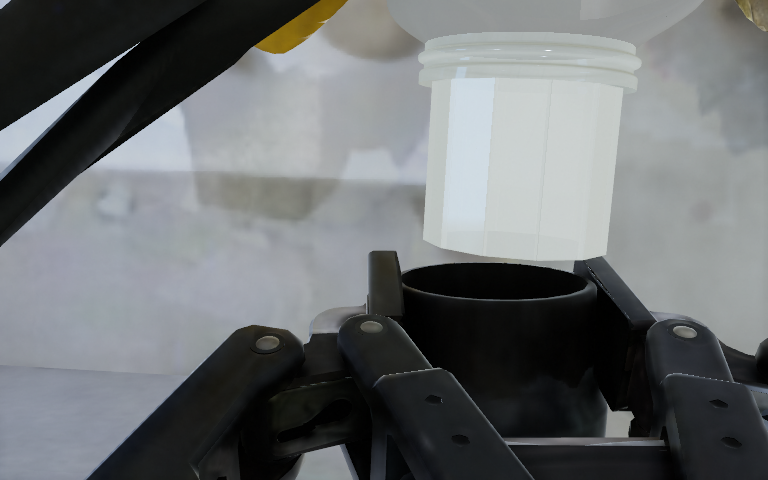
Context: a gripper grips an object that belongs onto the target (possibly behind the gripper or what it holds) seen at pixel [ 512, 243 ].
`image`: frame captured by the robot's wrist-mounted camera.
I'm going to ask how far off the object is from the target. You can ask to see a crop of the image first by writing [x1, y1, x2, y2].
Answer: [360, 90, 740, 470]
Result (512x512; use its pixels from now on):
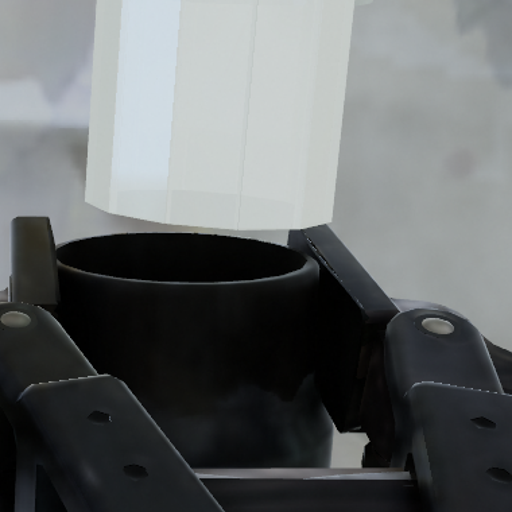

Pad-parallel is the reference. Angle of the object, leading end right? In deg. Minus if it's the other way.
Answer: -1

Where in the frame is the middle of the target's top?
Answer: (205, 206)

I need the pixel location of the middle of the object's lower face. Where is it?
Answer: (177, 253)

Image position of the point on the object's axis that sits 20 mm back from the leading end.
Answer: (175, 365)

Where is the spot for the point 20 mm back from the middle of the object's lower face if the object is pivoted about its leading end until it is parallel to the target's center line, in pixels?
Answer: (169, 364)

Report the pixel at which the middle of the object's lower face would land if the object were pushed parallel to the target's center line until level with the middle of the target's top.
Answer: (181, 205)
